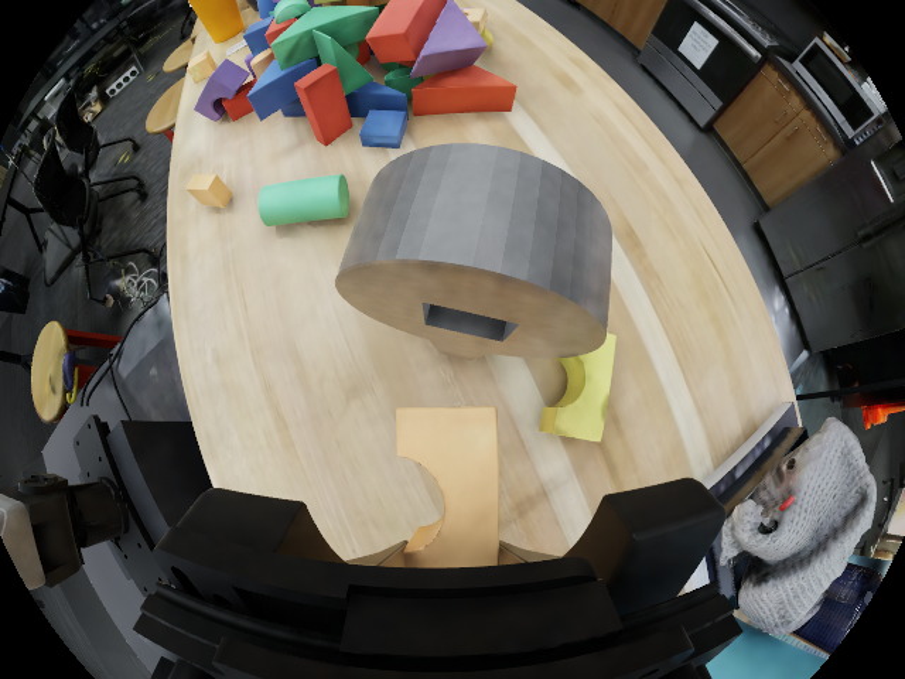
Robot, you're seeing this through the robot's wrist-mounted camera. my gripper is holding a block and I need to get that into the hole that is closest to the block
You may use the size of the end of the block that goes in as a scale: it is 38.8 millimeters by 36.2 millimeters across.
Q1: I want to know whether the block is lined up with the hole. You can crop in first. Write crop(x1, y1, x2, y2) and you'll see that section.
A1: crop(280, 289, 670, 679)
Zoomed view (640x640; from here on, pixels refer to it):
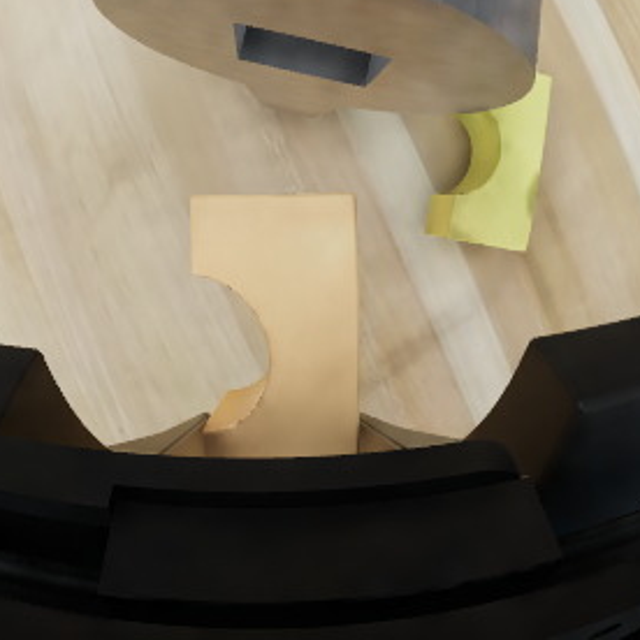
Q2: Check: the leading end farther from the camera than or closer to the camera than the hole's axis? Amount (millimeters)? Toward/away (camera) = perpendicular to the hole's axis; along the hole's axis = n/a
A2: Unclear from this view: probably between 6.0 mm closer and 4.0 mm farther. I'd look again from closer, or from another side.
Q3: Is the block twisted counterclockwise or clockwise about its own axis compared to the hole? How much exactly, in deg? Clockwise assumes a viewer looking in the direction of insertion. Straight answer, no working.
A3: counterclockwise, 7°
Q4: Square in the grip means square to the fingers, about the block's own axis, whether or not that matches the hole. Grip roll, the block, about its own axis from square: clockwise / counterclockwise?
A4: counterclockwise
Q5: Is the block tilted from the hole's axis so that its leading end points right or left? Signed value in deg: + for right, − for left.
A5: -13
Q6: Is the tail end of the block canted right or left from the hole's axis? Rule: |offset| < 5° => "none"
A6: right
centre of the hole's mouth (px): (307, 58)
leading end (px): (278, 194)
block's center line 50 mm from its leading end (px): (281, 381)
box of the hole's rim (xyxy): [232, 21, 393, 87]
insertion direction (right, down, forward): [0.22, -0.96, 0.20]
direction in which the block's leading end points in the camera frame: [-0.02, -0.98, 0.21]
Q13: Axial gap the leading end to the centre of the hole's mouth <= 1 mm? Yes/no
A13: no
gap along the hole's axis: 37.0 mm
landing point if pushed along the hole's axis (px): (308, 58)
